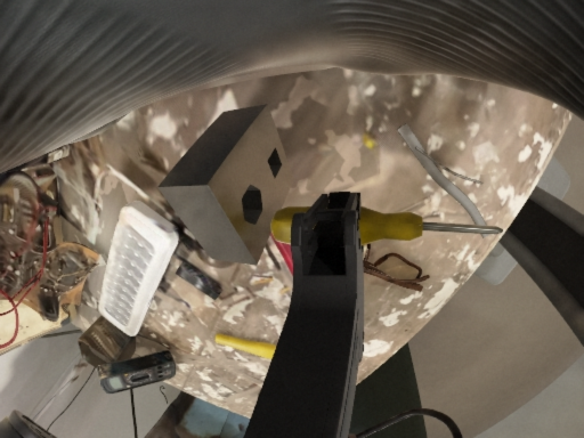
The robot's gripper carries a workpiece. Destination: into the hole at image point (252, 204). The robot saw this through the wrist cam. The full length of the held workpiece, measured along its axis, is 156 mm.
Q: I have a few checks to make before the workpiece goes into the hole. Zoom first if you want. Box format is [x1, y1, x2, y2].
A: [220, 120, 450, 350]
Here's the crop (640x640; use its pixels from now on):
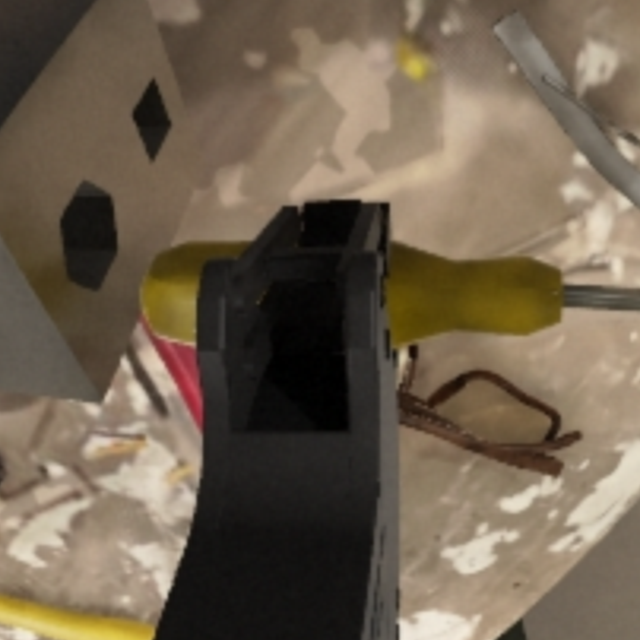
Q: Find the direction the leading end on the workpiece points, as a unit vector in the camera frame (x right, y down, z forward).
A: [-0.94, 0.00, 0.35]
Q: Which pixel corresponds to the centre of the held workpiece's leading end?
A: [149, 295]
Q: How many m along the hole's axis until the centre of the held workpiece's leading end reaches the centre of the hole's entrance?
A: 0.0103 m
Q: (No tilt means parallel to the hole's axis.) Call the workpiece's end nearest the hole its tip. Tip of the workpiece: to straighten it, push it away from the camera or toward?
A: Away
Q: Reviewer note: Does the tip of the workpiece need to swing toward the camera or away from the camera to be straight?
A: The tip needs to swing 3° away from the camera.
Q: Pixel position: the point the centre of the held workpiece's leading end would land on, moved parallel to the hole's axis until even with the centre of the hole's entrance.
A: [113, 293]
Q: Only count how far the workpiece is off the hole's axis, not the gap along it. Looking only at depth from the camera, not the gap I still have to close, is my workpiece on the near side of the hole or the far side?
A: It's on the far side.
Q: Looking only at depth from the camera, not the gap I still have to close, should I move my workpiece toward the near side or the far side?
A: Toward the near side.
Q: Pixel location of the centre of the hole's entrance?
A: [90, 236]
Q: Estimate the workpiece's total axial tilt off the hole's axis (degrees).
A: 4°
